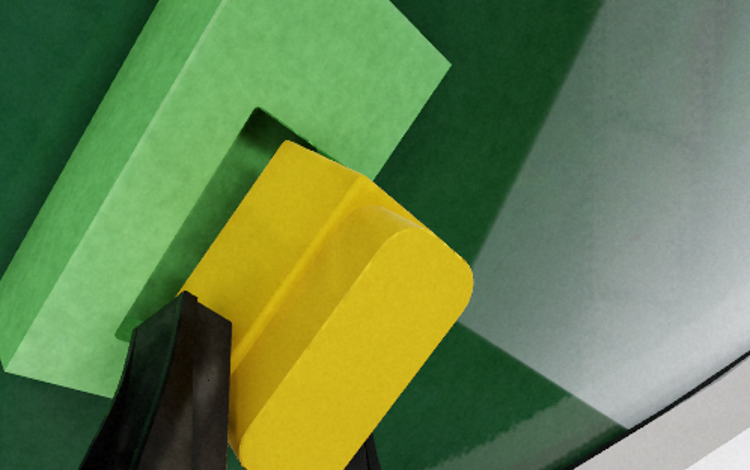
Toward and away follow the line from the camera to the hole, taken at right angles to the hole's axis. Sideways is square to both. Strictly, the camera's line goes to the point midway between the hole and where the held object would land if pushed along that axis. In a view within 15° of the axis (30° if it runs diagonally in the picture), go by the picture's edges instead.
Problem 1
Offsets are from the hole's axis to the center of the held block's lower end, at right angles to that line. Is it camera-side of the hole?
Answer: No.
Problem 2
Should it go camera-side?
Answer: Yes.
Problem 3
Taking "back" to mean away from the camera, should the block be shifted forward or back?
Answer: forward
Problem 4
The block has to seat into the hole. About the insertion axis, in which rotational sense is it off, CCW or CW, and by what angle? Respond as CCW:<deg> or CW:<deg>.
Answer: CW:5
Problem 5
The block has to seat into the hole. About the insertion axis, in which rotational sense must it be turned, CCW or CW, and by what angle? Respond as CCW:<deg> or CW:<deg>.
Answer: CCW:5
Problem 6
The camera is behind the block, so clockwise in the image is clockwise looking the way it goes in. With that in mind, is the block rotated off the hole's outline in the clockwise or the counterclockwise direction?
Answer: It's rotated off in the clockwise direction.
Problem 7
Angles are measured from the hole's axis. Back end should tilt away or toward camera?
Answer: away
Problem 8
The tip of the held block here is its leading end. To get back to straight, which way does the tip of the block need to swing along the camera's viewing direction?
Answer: Toward the camera
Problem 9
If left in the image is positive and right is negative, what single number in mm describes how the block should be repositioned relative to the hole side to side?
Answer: +0.6 mm
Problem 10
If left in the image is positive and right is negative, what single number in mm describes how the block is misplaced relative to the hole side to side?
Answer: -0.6 mm
